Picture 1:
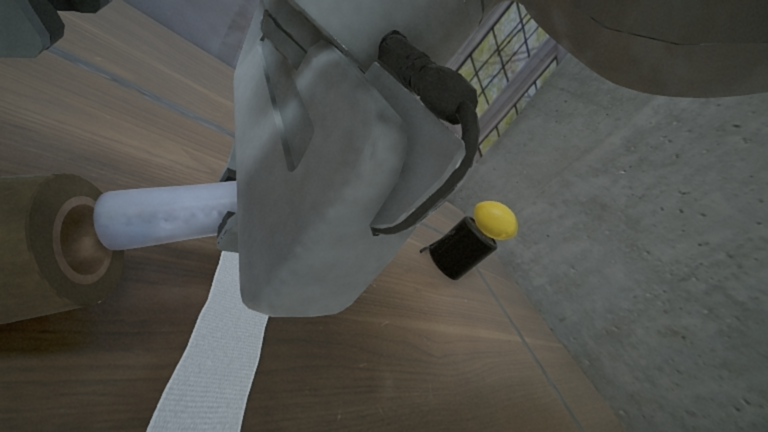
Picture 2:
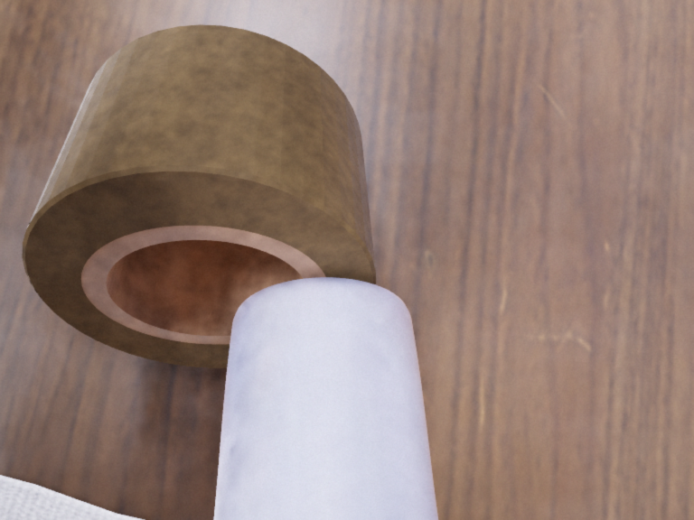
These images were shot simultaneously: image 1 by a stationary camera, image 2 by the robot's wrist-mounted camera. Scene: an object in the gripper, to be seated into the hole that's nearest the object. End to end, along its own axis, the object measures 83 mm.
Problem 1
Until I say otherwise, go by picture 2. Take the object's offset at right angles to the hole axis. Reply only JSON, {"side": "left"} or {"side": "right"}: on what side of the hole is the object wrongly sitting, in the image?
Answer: {"side": "right"}

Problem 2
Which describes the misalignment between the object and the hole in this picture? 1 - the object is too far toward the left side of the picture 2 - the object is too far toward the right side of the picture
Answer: 2

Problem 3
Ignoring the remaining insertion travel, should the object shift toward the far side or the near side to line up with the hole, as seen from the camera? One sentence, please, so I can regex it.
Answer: It should shift toward the near side.

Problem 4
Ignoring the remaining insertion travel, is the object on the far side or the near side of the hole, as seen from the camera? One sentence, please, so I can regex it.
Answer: It is on the far side.

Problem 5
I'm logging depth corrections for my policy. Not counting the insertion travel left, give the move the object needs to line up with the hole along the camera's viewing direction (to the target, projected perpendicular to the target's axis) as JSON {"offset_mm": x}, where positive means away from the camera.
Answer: {"offset_mm": -7}
